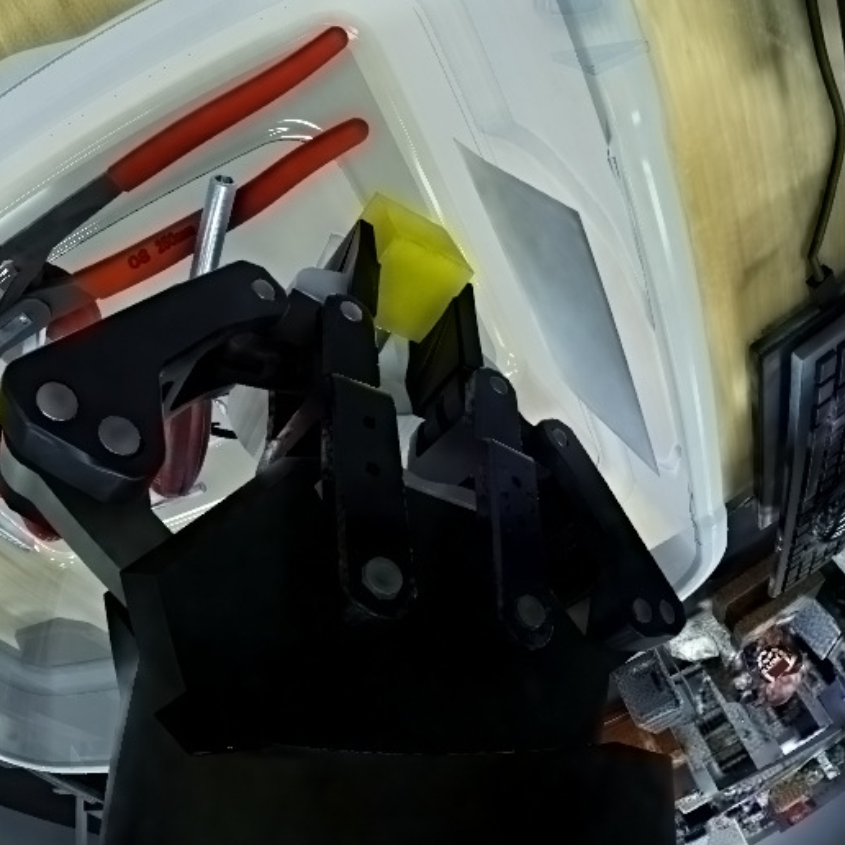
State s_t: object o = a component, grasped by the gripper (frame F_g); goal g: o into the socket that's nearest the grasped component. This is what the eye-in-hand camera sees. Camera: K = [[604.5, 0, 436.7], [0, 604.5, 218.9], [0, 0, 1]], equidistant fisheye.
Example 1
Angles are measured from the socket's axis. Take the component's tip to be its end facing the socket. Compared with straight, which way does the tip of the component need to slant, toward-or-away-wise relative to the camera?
Away from the camera

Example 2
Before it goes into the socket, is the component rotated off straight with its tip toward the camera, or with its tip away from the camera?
It's rotated with its tip toward the camera.

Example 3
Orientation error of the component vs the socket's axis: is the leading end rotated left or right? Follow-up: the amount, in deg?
6 deg left

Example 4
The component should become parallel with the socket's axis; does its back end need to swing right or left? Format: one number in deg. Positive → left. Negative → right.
6

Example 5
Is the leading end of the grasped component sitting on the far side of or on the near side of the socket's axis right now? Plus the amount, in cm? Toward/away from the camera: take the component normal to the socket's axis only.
0.73 cm to the near side

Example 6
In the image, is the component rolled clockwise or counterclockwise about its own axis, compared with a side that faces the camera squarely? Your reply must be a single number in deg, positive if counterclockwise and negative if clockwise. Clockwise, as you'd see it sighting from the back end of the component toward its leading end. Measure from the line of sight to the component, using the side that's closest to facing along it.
29

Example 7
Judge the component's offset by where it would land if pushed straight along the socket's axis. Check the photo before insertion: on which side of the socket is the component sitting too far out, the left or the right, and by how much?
The left, 2.0 mm

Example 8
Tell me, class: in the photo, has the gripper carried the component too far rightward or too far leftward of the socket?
It has carried it too far leftward.

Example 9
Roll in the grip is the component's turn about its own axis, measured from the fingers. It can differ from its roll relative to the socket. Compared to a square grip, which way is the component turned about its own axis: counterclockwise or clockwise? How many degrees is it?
11 deg counterclockwise

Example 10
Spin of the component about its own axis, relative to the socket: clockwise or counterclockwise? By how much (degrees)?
7 deg counterclockwise

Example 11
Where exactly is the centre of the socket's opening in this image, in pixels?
(358,344)

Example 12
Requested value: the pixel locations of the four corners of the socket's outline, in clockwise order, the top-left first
(317,306), (391,332), (403,384), (319,357)

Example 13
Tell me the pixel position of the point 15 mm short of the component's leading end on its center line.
(403,260)

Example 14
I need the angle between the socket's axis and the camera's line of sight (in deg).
60

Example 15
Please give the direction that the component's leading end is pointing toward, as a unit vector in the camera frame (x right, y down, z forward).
[-0.57, 0.79, 0.22]

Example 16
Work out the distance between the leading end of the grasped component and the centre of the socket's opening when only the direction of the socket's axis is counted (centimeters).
1.81

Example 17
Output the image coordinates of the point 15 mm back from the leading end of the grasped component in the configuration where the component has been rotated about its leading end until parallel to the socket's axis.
(397,258)
